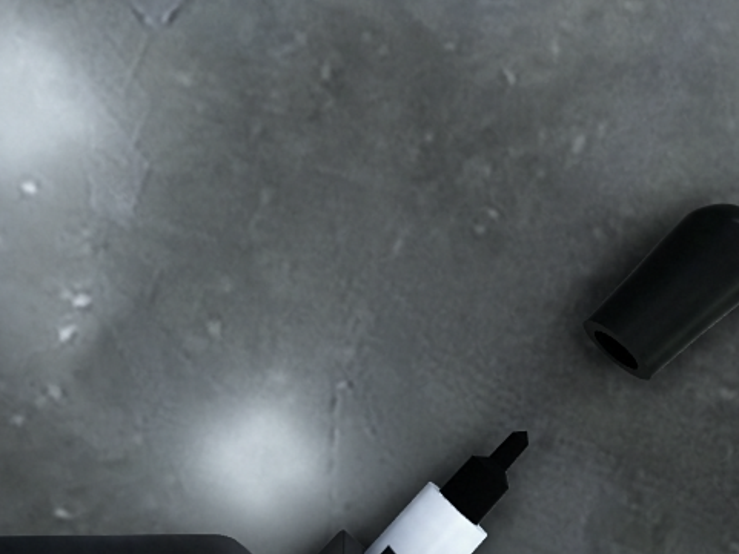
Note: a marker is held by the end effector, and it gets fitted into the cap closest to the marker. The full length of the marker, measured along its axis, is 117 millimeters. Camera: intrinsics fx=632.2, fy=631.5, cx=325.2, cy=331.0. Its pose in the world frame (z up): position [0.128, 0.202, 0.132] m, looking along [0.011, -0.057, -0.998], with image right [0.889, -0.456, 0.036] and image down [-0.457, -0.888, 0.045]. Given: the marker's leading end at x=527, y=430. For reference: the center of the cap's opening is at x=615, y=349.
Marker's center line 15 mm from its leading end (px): x=477, y=486
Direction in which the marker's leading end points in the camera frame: [0.67, -0.74, -0.01]
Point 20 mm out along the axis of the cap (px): x=541, y=419
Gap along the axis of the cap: 23.4 mm
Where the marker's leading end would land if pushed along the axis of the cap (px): x=612, y=350
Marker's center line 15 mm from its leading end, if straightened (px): x=473, y=481
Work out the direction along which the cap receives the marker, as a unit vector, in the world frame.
[0.96, 0.29, 0.02]
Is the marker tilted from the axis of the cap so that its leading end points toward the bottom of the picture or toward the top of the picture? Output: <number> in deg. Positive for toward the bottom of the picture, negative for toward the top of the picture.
-4
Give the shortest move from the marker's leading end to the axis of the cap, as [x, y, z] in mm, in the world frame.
[-0.2, 0.5, 2.2]
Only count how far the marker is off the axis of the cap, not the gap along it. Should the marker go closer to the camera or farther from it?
Closer
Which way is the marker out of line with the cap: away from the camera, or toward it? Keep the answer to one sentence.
It is out of line away from the camera.
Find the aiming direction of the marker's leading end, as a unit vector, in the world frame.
[0.93, 0.36, 0.00]
